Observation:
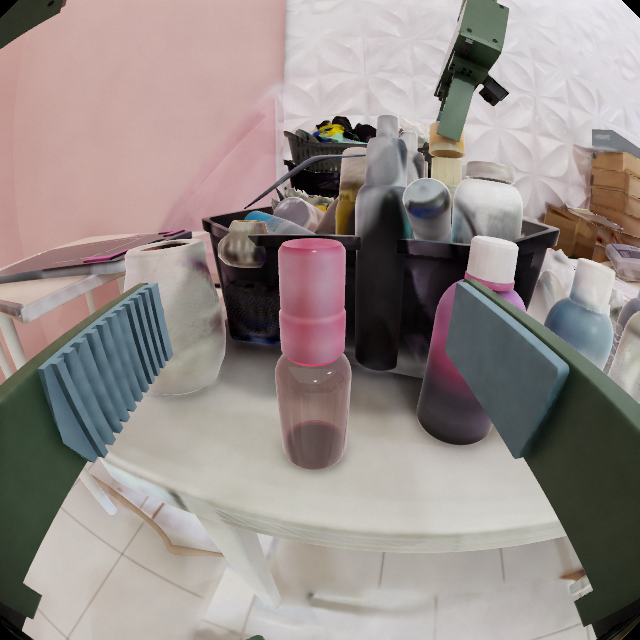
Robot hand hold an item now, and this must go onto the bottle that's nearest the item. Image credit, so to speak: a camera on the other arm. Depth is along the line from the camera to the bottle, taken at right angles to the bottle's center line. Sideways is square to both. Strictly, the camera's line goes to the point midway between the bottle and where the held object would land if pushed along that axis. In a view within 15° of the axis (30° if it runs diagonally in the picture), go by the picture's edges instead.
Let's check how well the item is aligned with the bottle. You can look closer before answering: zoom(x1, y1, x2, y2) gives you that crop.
zoom(390, 110, 490, 210)
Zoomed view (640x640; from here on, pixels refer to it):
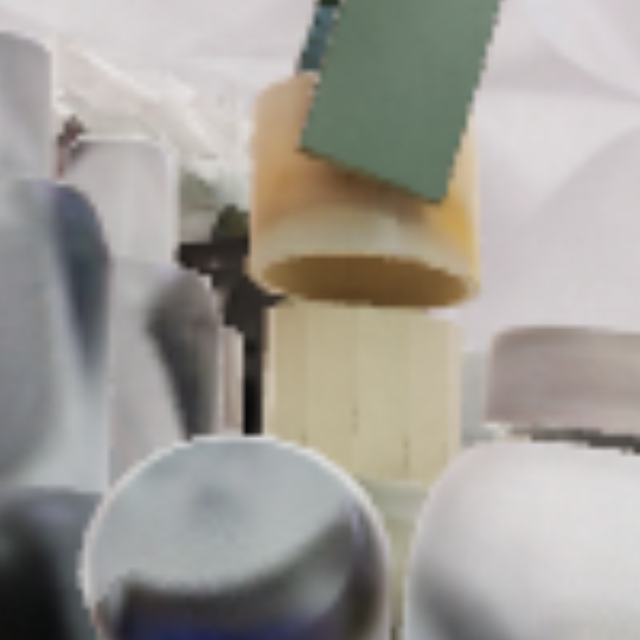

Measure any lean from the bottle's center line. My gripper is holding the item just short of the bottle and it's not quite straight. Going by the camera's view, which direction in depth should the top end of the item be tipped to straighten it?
Toward the camera

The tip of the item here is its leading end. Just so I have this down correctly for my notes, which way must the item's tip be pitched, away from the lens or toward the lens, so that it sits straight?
Away

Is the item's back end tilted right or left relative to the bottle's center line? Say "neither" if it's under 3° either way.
neither

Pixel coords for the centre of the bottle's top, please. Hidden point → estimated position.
(365, 317)

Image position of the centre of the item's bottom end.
(365, 283)

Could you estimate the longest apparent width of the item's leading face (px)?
234 px

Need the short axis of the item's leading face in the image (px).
59 px

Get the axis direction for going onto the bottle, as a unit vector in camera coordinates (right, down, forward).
[0.00, 0.91, 0.42]

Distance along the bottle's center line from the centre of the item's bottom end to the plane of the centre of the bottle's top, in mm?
5.4 mm

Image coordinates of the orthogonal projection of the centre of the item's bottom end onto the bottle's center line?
(366, 287)

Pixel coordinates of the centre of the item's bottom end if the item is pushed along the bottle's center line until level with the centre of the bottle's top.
(364, 313)

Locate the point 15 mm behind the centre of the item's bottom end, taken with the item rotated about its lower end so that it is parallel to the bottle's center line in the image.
(366, 198)
